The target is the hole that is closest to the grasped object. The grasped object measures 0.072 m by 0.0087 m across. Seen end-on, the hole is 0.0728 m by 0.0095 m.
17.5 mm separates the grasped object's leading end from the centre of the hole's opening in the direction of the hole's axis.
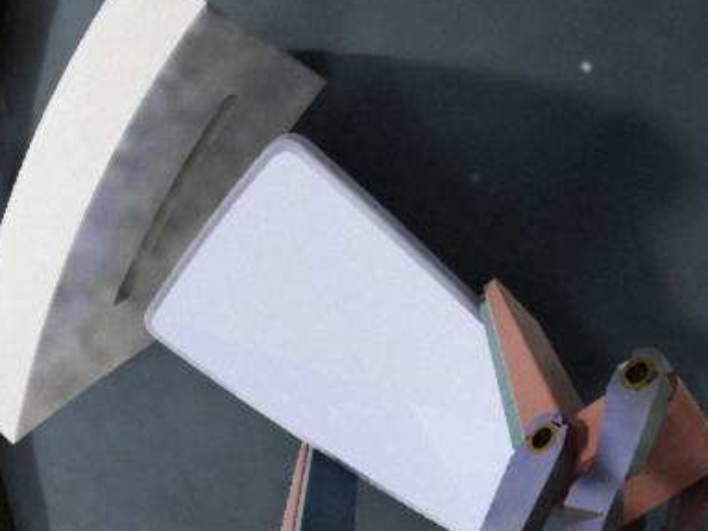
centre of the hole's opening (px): (168, 204)
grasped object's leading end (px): (201, 230)
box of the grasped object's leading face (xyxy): [138, 128, 285, 321]
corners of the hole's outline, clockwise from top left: (228, 93), (242, 97), (127, 299), (111, 307)
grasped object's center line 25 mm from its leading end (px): (272, 287)
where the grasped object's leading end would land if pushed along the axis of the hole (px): (155, 194)
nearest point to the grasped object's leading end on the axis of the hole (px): (211, 238)
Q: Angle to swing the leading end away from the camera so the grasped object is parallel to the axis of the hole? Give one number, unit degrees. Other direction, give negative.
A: 15
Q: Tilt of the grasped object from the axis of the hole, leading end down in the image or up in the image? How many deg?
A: 1 deg up
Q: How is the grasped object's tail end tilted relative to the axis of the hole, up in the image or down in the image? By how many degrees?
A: 1 deg down
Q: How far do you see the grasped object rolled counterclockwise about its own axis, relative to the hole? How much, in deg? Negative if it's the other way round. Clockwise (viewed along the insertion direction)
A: 7
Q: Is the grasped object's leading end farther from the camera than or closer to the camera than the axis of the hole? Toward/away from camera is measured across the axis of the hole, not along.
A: closer
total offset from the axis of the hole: 11.5 mm
